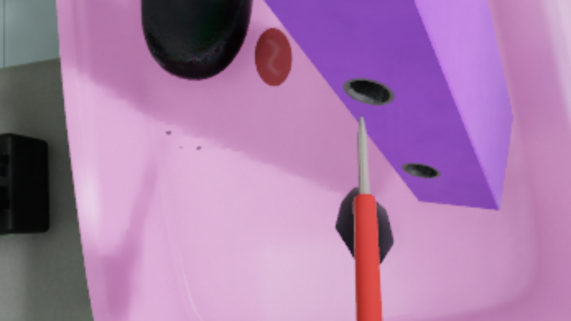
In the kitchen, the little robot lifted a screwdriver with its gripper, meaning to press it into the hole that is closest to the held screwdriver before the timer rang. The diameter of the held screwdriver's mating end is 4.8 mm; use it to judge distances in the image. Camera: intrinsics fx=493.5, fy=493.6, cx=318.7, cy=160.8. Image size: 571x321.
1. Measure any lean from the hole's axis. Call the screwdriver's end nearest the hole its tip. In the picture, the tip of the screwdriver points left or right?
left
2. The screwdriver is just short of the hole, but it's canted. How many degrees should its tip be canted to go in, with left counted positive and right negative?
-13°
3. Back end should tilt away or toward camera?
away
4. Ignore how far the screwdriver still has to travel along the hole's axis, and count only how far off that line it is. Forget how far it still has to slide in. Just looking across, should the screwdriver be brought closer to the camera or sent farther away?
closer
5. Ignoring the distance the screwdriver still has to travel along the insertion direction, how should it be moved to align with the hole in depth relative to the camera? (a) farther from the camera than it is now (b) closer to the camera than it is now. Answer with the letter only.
b
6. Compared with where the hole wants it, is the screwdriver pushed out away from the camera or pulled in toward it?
Pushed out
